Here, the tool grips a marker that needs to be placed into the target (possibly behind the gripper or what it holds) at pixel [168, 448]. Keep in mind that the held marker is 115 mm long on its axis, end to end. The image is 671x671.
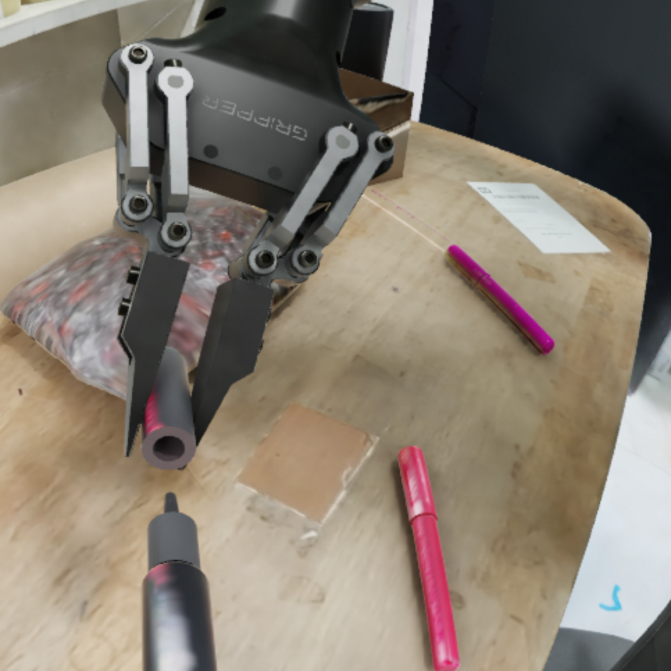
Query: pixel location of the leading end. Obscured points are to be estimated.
[170, 495]
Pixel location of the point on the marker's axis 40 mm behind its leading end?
[177, 624]
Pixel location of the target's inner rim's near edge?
[168, 435]
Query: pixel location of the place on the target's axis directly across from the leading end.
[172, 509]
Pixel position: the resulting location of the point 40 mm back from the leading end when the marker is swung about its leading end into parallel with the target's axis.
[177, 626]
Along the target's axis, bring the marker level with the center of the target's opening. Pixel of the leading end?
[167, 435]
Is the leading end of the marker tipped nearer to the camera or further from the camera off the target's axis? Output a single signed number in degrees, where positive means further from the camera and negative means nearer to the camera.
1
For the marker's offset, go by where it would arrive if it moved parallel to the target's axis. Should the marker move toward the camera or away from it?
away
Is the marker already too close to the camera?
Yes
